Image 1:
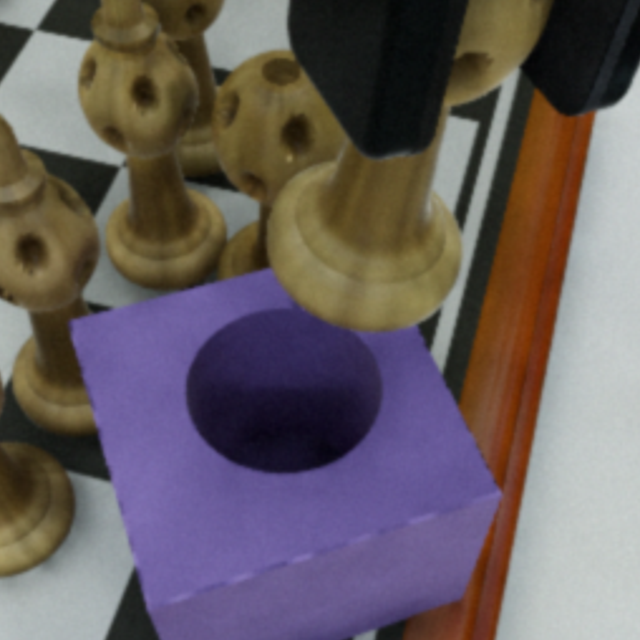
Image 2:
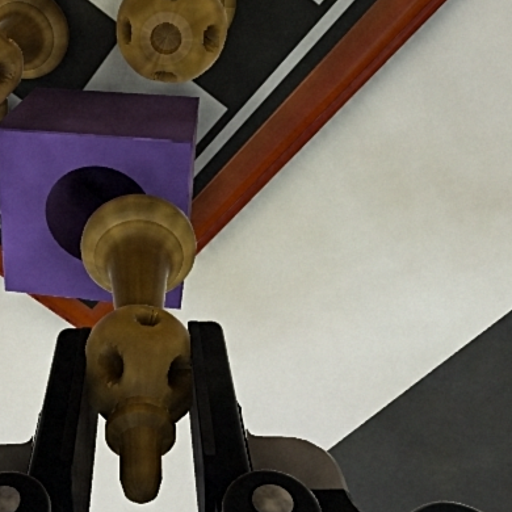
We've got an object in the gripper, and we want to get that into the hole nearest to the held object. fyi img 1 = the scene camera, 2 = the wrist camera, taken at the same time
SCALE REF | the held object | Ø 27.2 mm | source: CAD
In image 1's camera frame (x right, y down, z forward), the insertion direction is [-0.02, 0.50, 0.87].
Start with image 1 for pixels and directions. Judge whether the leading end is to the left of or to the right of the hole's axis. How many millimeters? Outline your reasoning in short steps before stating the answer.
Leading end at [360, 257], hole at [284, 386]
Gap along the axis ≈ 19.4 mm
Pushed straight in, it lands at [354, 340]
Its miss has a component of 69.6 px to the right
Scale that way ≈ 6.4 px/mm
Offset = 69.6 / 6.4 = 10.9 mm
Answer: right, 10.9 mm
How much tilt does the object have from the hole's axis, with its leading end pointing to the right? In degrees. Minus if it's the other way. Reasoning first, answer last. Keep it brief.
Leading end at [360, 257]
10 mm back along its center line: [375, 208]
If it were straight, that would be at [364, 206]
The difference has a component of 11.5 px to the right
At about 7.6 px/mm, that's 11.5 / 7.6 = 1.5 mm
Its rear end leans asin(1.5 / 10) = 9° that way, so its leading end points to the left
Answer: -9
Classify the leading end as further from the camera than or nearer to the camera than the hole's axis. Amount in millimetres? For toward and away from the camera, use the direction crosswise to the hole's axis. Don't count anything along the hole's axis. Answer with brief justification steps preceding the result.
Image 1: leading end at [360, 257], hole at [284, 386]
Image 2: leading end at [138, 240], hole at [98, 217]
Let g be the gap along the axis, d the offset away from image 1's camera, and s the offset to the right in image 1
s ≈ 10.9 mm
In image 1 it looks 17.6 mm out along the axis: 0.56 g + 0.83 d - 0.06 s = 17.6
In image 2 it looks 1.6 mm out along the axis: 0.48 g - 0.88 d + 0.01 s = 1.6
Solving: g = 19.4 mm, d = 8.9 mm
Answer: further, 8.9 mm
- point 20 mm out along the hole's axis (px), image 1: [281, 303]
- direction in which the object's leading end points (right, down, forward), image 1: [-0.18, 0.48, 0.86]
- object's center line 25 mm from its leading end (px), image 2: [138, 307]
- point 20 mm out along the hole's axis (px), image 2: [83, 253]
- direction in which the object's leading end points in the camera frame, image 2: [0.02, -0.48, 0.87]
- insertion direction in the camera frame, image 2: [0.16, -0.42, 0.90]
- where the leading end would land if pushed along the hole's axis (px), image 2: [147, 206]
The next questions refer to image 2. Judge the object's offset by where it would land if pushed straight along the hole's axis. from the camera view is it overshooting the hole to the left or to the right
to the right
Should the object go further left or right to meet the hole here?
left
